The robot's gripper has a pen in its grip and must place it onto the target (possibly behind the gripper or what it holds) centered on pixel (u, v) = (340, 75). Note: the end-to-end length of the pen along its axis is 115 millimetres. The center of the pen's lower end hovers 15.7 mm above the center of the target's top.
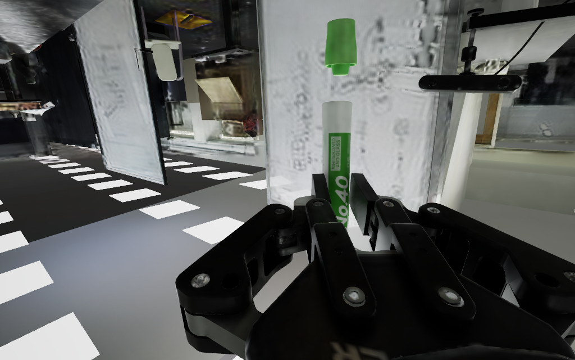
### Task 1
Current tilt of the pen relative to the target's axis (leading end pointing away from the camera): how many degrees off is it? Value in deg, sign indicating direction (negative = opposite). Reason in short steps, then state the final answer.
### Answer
If it were straight, the pen would be seen about 90° from end-on
It's seen about 81° from end-on
Its tail end leans 90 - 81 = 9° toward the camera, so its leading end points away from the camera
Final answer: 9
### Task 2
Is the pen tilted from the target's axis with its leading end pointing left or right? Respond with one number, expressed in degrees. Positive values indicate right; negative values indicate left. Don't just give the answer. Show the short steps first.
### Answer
Leading end at (337, 103)
50 mm back along its center line: (335, 183)
If it were straight, that would be at (336, 181)
The difference has a component of 0.2 px left
At about 1.56 px/mm, that's 0.2 / 1.56 = 0.1 mm
Its tail end leans asin(0.1 / 50) = 0° that way
Final answer: 0
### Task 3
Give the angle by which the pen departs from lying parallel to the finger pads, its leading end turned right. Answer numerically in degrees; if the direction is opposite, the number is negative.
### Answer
0
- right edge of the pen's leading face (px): (352, 102)
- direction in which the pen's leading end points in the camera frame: [-0.01, -0.99, -0.13]
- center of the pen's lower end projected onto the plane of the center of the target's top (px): (337, 75)
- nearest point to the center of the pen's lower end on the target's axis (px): (340, 102)
